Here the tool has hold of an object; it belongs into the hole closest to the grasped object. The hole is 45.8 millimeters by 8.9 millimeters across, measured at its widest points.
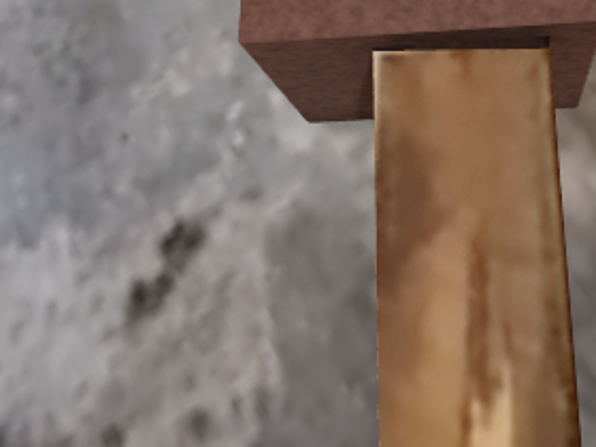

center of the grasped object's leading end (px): [461, 52]
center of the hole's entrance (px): [461, 47]
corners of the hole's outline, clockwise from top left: [371, 46], [550, 35], [548, 48], [376, 59]
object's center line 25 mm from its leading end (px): [465, 148]
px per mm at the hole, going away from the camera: 1.4
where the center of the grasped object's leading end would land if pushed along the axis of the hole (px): [461, 45]

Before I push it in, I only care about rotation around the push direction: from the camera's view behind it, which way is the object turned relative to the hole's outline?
Clockwise

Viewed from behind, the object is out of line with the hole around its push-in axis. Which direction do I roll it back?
Counterclockwise

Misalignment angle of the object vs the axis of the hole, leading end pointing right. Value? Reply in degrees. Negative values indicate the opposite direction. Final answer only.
0
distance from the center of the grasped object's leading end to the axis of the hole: 2.0 mm
